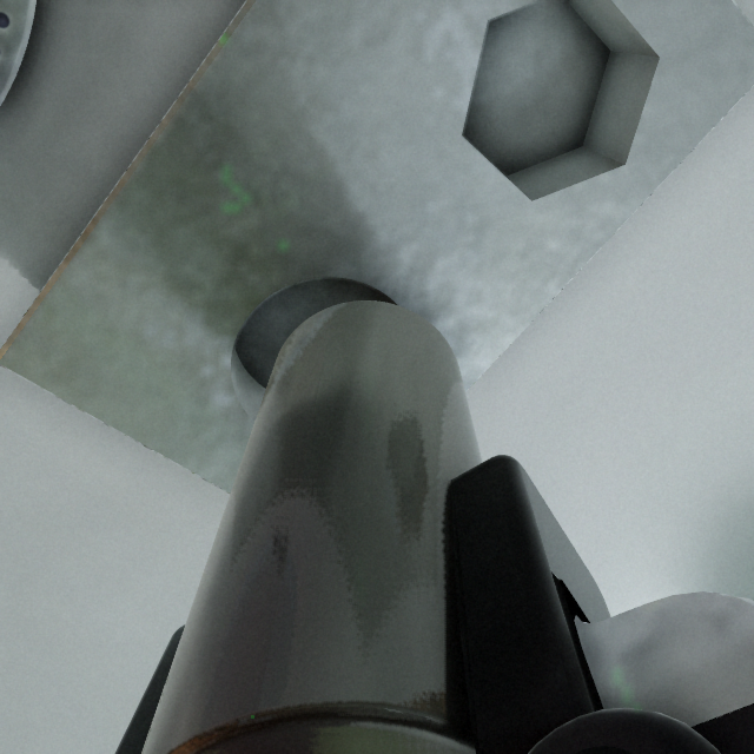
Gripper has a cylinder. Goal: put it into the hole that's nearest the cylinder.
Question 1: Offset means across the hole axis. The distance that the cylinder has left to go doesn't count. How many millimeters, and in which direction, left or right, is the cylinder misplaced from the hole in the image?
5.6 mm, right
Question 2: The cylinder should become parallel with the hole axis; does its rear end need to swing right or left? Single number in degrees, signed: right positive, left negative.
+9
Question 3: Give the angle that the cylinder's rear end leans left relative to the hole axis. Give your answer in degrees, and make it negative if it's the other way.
+9
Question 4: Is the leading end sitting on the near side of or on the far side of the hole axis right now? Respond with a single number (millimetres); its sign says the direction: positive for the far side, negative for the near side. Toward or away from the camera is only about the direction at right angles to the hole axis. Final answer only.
+2.4
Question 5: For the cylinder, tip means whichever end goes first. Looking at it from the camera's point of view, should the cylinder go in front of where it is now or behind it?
front
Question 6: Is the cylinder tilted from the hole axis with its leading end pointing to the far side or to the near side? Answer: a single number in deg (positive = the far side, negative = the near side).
+5
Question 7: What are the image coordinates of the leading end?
(366, 389)
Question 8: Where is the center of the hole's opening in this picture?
(326, 367)
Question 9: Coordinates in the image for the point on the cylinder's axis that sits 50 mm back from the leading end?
(357, 583)
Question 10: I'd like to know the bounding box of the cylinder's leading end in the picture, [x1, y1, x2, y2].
[272, 299, 461, 470]
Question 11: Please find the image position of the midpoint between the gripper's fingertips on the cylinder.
(383, 602)
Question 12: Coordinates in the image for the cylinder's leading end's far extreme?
(387, 469)
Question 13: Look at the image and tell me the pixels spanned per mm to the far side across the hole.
5.1
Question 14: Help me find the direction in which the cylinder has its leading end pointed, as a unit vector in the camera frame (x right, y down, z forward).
[0.01, -0.40, 0.91]
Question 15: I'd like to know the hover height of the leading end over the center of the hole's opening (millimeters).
7.5 mm
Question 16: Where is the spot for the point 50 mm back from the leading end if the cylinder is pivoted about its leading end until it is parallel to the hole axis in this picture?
(434, 597)
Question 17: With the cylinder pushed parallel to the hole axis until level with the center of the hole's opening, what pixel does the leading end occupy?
(360, 369)
